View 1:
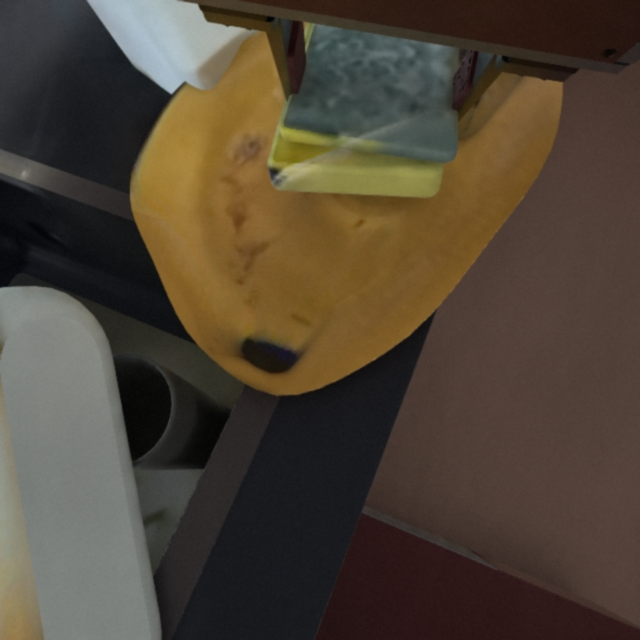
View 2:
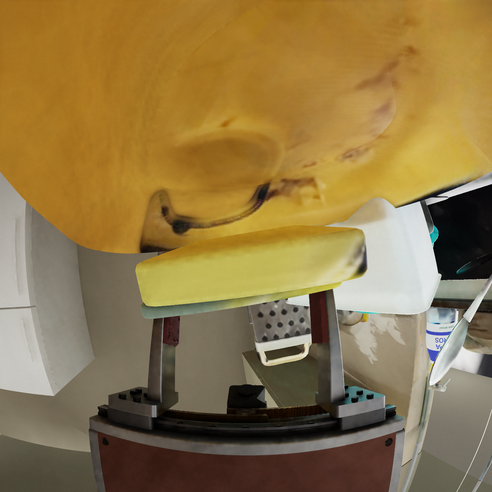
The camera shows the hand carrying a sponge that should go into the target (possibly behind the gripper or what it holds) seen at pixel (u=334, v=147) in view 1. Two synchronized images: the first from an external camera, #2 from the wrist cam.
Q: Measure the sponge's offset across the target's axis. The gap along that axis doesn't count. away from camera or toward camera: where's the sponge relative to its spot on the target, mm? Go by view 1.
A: away from camera, 12.6 mm
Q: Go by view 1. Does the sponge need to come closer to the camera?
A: Yes.
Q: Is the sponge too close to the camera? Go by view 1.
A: No.
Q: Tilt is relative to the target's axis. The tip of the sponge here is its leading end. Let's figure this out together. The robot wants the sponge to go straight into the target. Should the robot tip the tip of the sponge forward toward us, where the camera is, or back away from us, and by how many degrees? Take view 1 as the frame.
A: Back away from us, 9 degrees.
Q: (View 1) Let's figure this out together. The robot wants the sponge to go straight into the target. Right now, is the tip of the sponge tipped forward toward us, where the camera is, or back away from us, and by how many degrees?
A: Forward toward us, 9 degrees.
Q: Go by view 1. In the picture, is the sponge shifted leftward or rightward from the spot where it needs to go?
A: It's shifted rightward.
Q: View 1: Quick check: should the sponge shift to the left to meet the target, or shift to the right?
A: It should shift to the left.
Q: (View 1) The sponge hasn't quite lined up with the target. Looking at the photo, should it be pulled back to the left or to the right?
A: It should be pulled back to the left.
